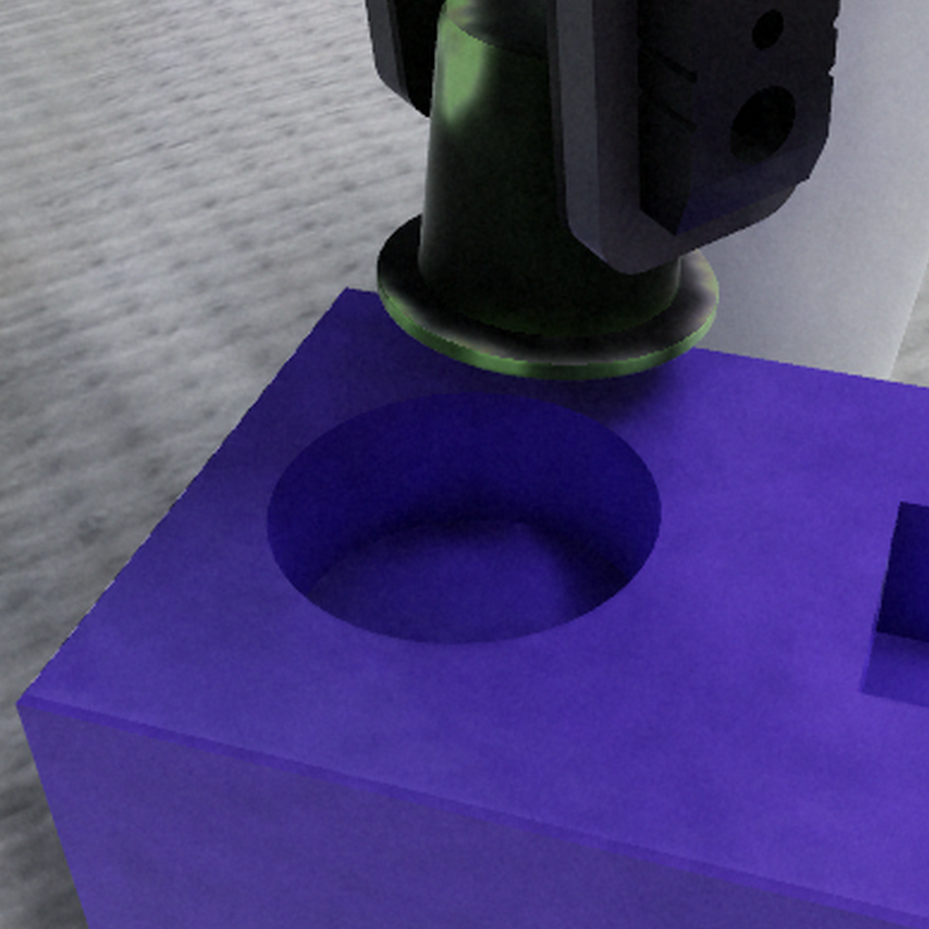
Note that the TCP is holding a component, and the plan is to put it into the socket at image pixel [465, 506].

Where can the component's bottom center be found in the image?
x=547, y=288
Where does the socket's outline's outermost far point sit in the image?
x=466, y=392
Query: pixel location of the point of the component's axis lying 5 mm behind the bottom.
x=551, y=243
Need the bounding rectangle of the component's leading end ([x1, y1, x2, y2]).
[376, 209, 715, 382]
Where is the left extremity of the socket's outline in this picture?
x=267, y=510
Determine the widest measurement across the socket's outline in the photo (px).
394 px
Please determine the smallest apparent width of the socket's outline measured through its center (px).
250 px
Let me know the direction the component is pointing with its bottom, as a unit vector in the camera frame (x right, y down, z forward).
[-0.09, 0.78, 0.62]
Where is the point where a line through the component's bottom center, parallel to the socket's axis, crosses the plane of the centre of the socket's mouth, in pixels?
x=547, y=372
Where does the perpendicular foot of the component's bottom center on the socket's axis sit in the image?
x=460, y=417
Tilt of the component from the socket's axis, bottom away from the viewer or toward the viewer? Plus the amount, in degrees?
Toward, 1 degree
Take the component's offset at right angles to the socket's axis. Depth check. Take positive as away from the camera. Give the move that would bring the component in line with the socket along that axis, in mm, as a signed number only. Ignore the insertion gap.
-21.8
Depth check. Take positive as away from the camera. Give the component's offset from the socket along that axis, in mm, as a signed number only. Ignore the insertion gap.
+21.8
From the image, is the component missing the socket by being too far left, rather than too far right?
No
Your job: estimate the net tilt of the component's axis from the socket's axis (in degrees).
5 degrees
